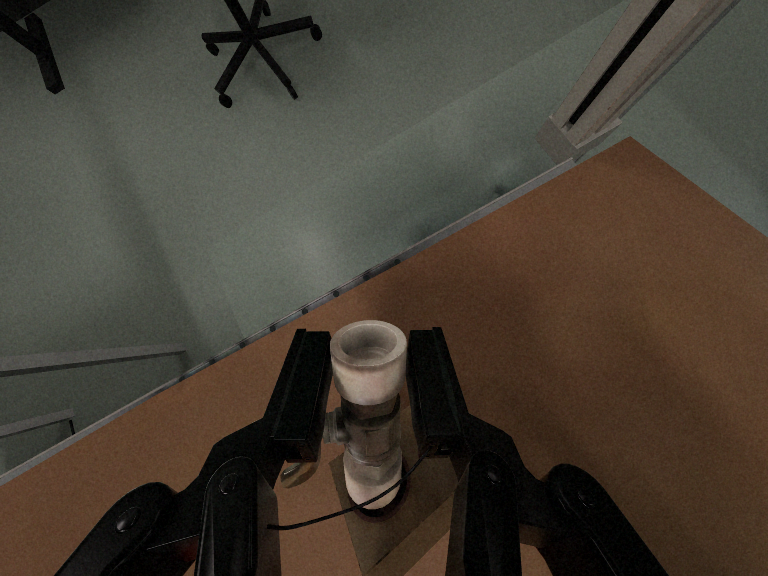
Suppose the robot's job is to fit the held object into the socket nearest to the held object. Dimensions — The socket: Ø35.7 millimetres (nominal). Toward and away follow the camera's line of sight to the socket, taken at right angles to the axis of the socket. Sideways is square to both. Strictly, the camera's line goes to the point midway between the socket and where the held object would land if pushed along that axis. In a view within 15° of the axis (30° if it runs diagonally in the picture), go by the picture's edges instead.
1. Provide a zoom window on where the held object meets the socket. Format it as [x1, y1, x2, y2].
[210, 270, 480, 540]
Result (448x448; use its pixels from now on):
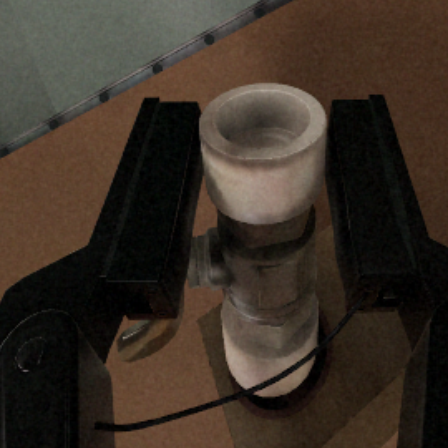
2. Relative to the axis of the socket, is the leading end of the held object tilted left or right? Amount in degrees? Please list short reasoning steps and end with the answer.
Leading end at x=271, y=340
50 mm back along its center line: x=267, y=246
If it were straight, that would be at x=227, y=253
The difference has a component of 39.2 px right
At about 3.38 px/mm, that's 39.2 / 3.38 = 11.6 mm
Its tail end leans asin(11.6 / 50) = 13° that way, so its leading end points left
Answer: Left, 13 degrees
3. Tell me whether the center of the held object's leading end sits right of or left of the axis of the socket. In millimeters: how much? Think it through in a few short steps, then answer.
Leading end at x=271, y=340, socket at x=279, y=347
Gap along the axis ≈ 6.3 mm
Pushed straight in, it lands at x=276, y=349
Its miss has a component of 4.5 px left
Scale that way ≈ 2.94 px/mm
Offset = 4.5 / 2.94 = 1.5 mm
Answer: Left, 1.5 mm
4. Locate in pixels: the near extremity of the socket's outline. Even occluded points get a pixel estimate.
x=304, y=397
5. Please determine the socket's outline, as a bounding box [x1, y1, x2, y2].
[234, 297, 326, 410]
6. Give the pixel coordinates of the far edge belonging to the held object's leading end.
x=252, y=299
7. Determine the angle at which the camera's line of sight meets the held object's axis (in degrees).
28 degrees
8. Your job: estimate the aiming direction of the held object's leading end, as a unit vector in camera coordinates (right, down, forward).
[0.00, 0.92, 0.40]
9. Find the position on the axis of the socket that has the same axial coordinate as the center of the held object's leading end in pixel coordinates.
x=275, y=338
